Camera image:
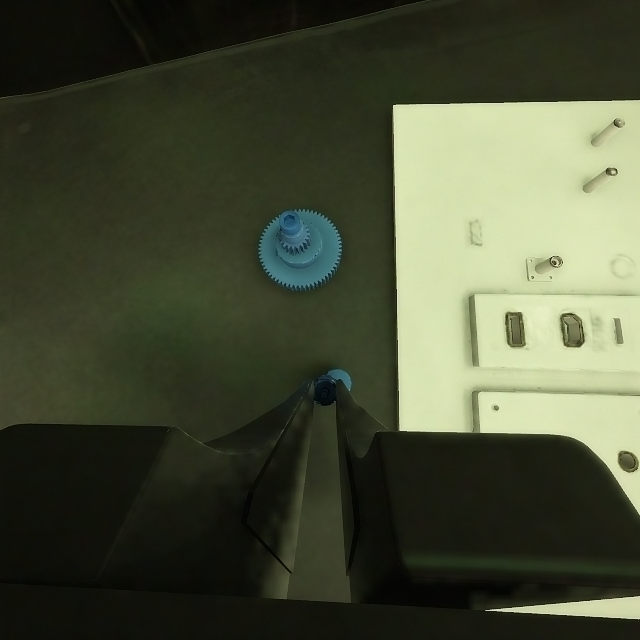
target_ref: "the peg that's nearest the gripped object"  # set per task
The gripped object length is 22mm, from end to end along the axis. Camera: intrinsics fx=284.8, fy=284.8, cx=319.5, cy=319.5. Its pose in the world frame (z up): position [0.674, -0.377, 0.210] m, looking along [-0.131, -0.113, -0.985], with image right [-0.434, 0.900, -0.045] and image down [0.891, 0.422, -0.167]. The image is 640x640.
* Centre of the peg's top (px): (336, 383)
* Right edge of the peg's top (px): (351, 383)
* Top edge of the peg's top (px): (336, 368)
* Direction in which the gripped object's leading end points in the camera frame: [0.06, 0.09, 0.99]
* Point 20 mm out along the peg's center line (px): (337, 385)
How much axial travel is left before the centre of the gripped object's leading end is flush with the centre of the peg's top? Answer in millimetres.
Unclear when looking along the axis: about 0 to 14 mm. A side view would help.
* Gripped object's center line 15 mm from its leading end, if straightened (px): (325, 389)
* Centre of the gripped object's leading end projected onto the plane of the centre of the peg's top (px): (326, 387)
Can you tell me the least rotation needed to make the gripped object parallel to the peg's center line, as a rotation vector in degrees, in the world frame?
[1, -4, 0]
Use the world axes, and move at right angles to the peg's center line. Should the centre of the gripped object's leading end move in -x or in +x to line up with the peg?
-x
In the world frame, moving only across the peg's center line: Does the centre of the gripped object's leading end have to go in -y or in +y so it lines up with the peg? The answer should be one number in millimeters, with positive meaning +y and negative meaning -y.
4.3
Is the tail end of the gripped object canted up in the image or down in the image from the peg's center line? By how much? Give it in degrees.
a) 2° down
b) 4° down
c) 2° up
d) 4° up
b
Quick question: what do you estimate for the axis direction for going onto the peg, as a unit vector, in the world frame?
[0.00, 0.00, -1.00]
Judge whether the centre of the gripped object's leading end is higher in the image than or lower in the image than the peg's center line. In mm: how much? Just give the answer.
Lower, 2.2 mm
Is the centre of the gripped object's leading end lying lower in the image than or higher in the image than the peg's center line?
Lower
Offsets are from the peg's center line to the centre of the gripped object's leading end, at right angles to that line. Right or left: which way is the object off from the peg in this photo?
It's off to the left.
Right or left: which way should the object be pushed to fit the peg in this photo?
It should be pushed to the right.
